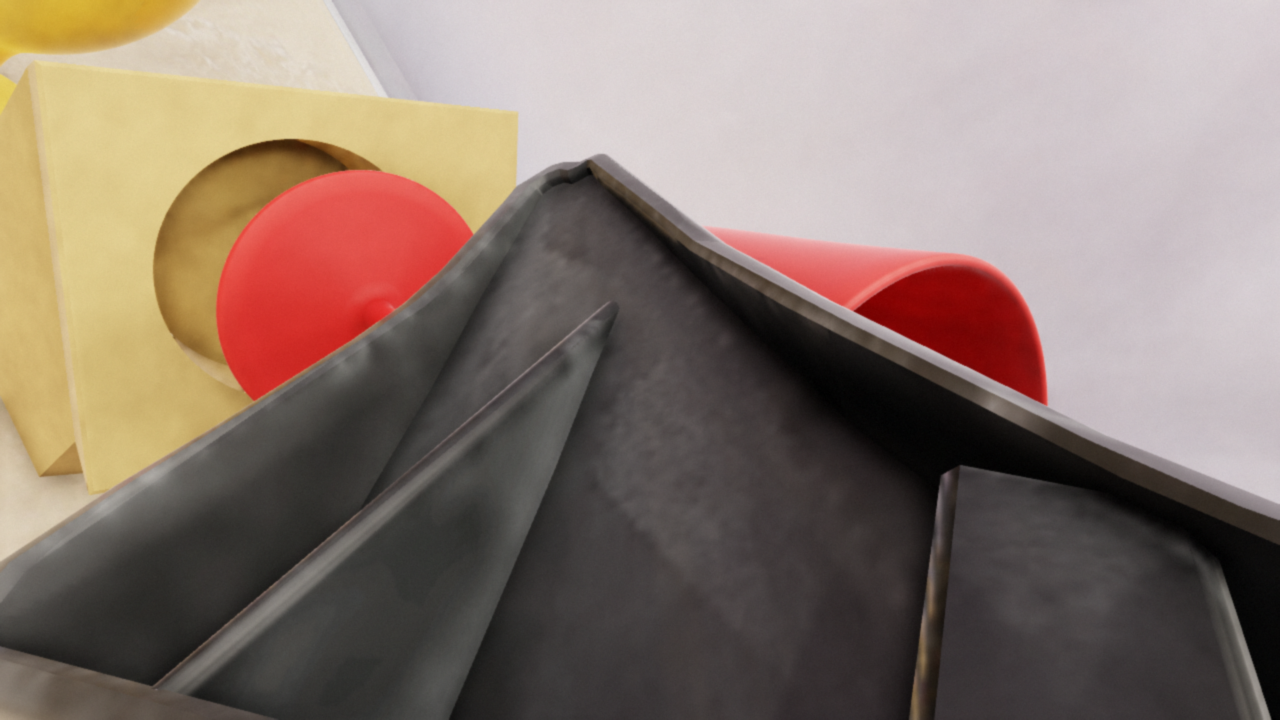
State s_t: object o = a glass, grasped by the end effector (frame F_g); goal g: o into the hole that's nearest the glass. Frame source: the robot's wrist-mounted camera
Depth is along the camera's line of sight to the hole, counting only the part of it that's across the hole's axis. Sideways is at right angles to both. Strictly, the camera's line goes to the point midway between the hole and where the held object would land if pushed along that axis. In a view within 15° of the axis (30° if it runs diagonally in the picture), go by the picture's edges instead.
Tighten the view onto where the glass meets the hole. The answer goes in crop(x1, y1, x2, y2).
crop(0, 10, 580, 590)
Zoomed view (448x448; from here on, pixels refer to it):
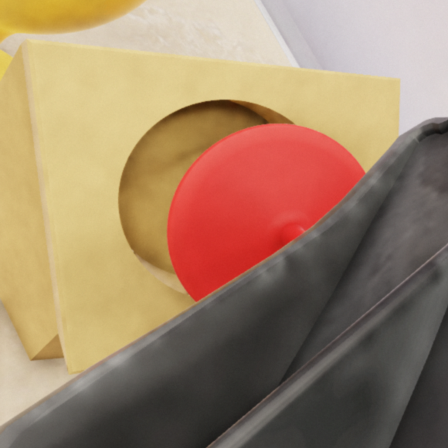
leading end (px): [281, 230]
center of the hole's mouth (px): [237, 204]
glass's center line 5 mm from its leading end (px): [287, 233]
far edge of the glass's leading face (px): [360, 273]
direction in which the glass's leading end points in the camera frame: [-0.64, -0.26, 0.72]
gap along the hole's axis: 24.6 mm
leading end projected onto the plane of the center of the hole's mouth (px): [259, 217]

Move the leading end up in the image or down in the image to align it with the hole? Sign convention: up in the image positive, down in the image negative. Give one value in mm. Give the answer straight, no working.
+0.3

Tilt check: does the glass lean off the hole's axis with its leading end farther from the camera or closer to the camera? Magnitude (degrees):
1.4° closer

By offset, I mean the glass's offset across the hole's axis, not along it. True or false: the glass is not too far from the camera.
False

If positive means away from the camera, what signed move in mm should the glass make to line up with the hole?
-9.8 mm
